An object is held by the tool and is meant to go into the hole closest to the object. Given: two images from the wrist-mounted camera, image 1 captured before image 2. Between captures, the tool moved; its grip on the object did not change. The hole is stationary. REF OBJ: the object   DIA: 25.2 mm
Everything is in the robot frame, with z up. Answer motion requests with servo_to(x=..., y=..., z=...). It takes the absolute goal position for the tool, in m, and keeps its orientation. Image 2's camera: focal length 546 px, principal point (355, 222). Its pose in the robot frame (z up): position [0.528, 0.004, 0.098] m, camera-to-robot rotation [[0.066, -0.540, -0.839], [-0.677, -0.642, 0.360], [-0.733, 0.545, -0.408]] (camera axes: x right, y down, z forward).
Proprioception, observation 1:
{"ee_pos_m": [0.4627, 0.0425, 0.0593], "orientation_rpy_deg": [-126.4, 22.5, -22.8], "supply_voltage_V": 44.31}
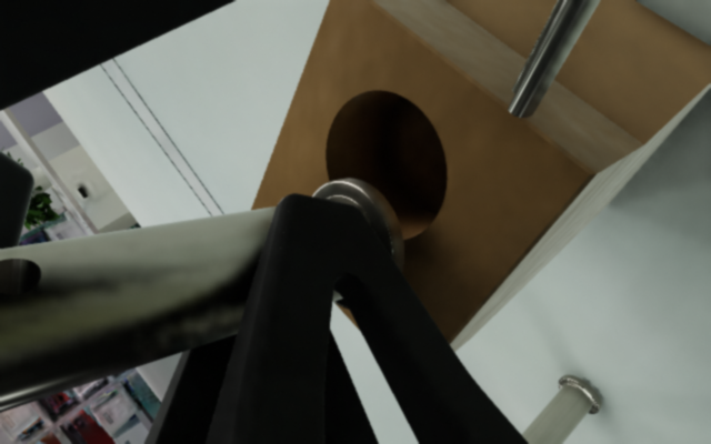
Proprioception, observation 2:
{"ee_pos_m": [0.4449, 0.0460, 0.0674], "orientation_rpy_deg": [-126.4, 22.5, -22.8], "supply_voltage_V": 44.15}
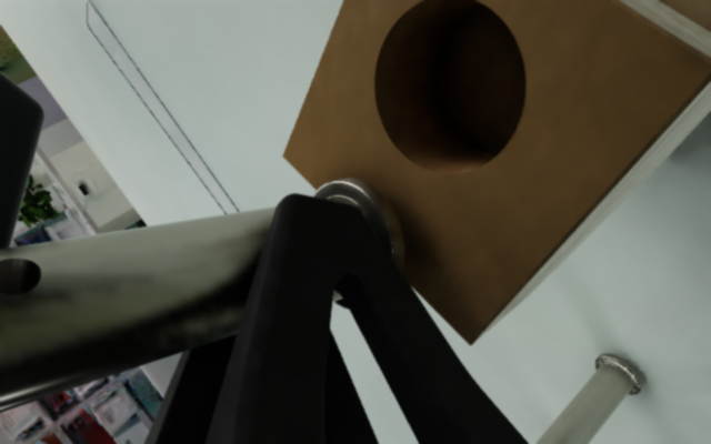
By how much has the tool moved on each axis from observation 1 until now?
[-0.0178, 0.0035, 0.0081]
